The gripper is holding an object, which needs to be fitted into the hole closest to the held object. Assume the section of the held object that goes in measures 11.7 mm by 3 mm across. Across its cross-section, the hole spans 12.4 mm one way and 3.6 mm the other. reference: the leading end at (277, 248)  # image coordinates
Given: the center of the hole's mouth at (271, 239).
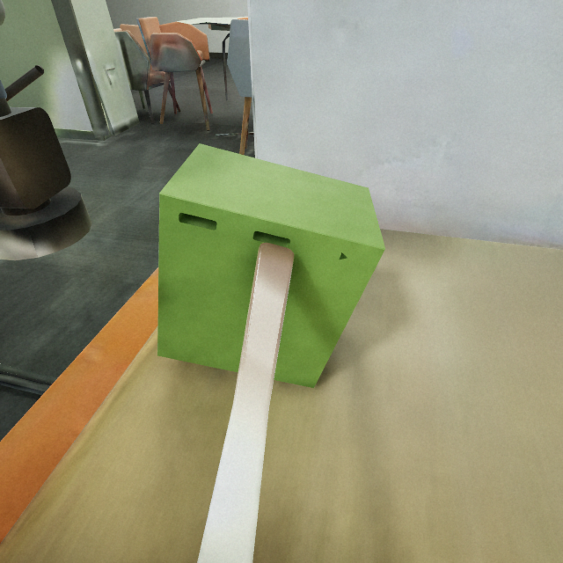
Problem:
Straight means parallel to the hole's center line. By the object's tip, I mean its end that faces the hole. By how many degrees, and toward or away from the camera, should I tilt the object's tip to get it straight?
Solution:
2 degrees, toward the camera.
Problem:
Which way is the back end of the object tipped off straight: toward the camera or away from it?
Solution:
The back end is tipped toward the camera.
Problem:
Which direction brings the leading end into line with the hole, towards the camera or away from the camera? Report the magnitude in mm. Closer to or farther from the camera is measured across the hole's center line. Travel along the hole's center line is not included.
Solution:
towards, 2.2 mm
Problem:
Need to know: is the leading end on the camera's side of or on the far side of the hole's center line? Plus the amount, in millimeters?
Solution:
far side, 2.2 mm
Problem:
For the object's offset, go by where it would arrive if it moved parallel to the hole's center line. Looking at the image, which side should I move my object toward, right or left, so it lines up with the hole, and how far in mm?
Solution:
Left, 2.2 mm
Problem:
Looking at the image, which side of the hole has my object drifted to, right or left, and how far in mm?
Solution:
Right, 2.2 mm
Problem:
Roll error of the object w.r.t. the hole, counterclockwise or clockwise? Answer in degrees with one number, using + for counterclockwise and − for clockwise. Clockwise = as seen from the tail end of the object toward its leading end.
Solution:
-2
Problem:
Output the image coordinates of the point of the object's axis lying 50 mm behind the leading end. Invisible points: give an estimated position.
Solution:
(257, 369)
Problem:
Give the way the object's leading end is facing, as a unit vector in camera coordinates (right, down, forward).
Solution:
[0.08, -0.60, 0.79]
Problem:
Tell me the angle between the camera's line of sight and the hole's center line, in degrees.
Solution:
33°
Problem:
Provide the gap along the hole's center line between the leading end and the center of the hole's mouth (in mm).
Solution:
1.2 mm
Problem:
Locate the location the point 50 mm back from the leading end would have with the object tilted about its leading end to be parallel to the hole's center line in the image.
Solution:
(257, 373)
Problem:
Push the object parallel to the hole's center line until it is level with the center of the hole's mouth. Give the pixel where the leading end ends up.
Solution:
(277, 246)
